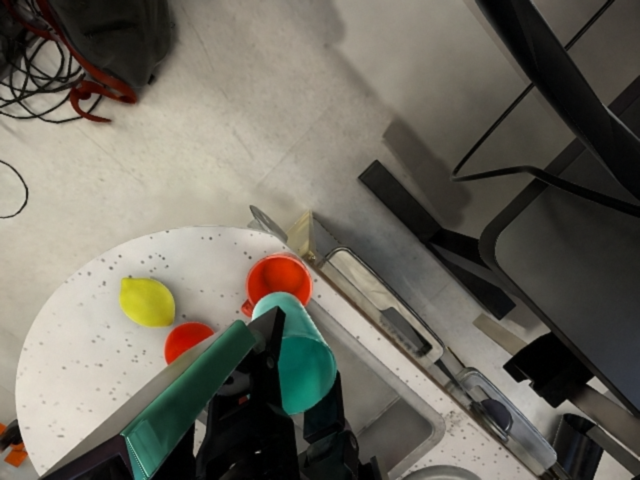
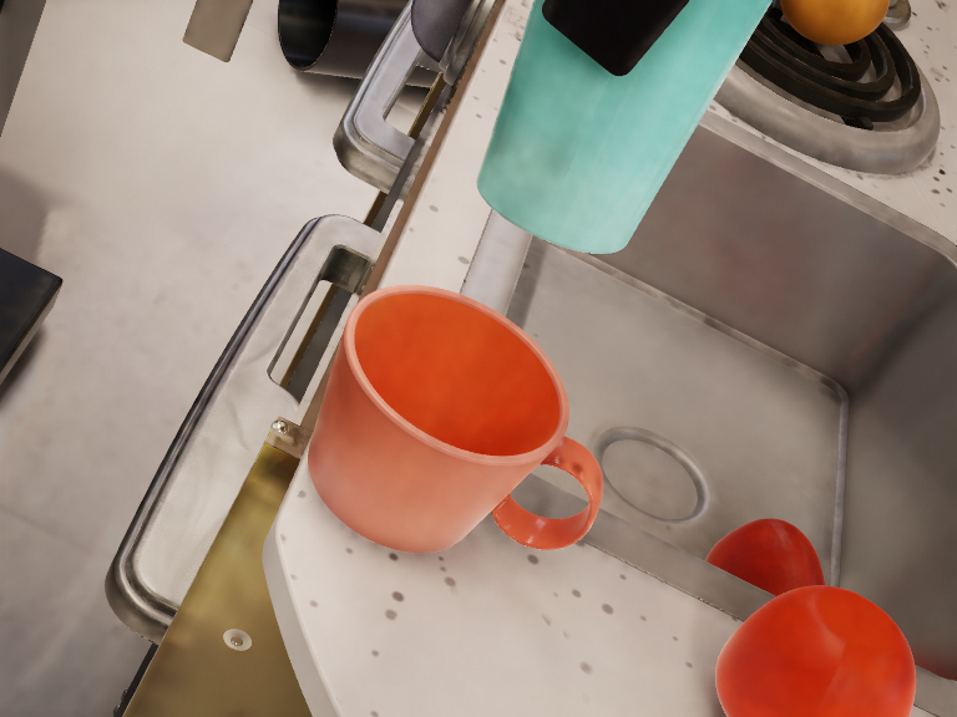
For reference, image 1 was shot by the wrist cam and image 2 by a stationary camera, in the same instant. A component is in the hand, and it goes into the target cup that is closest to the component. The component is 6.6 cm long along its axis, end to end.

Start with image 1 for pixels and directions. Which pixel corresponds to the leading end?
(278, 314)

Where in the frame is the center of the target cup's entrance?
(279, 287)

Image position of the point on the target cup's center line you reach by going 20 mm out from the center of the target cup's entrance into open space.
(276, 296)

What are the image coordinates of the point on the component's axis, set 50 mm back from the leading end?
(288, 357)

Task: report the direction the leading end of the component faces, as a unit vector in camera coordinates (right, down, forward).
[-0.24, -0.25, 0.94]

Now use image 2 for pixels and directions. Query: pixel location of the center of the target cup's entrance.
(460, 369)

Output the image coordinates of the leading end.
(550, 213)

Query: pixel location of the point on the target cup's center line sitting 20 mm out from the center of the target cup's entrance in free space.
(496, 309)

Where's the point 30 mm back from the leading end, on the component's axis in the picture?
(603, 94)

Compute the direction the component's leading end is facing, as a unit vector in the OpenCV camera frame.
[-0.37, 0.83, 0.42]

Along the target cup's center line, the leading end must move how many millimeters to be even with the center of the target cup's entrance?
46 mm

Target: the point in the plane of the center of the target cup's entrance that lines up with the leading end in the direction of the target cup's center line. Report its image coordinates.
(464, 355)

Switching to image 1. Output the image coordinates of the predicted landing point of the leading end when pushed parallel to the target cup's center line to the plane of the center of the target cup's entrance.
(283, 291)

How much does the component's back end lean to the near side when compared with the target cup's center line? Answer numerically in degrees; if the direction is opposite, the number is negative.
-1

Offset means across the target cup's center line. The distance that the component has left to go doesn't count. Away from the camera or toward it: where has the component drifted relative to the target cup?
Away from it

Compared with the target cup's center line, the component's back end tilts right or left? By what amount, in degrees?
Right, 13°

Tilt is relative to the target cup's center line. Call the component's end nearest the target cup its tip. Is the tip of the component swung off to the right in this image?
No.

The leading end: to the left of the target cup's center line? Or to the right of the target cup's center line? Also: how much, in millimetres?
Right, 5 mm

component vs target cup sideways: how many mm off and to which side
5 mm, right
